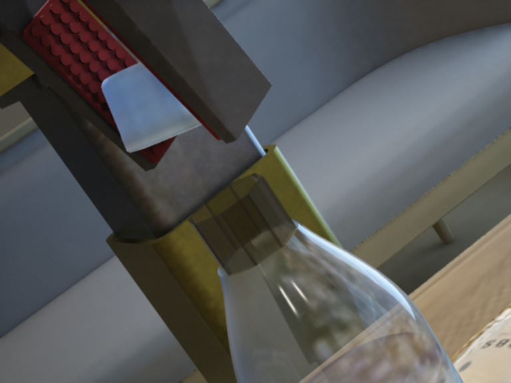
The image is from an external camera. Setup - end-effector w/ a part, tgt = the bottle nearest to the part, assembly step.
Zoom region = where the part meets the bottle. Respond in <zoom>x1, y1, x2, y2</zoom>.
<zoom>100, 40, 330, 270</zoom>
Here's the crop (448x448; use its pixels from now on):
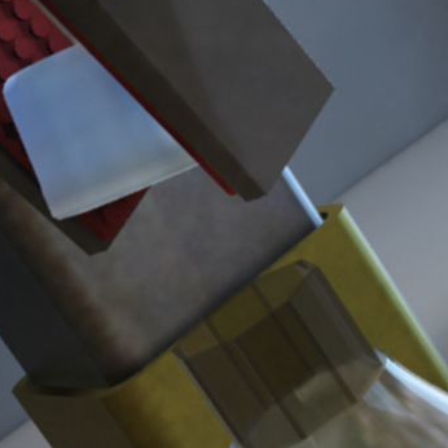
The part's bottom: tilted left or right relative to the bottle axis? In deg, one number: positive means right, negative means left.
-10.9
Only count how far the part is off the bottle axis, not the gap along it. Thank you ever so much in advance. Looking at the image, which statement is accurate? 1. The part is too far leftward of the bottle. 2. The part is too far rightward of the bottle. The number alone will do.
1
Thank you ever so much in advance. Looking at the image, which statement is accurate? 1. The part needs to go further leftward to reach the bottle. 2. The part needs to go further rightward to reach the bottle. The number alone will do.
2
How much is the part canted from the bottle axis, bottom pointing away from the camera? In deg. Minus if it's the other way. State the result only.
-7.9
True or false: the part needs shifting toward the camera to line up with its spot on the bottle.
True
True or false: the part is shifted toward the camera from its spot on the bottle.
False
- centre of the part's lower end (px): (153, 182)
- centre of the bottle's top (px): (243, 308)
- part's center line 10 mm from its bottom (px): (127, 120)
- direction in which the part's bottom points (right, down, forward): [0.38, 0.92, 0.11]
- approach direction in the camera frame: [0.53, 0.81, 0.25]
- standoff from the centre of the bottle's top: 0.0231 m
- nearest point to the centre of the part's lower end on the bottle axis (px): (159, 183)
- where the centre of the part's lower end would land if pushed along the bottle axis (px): (236, 305)
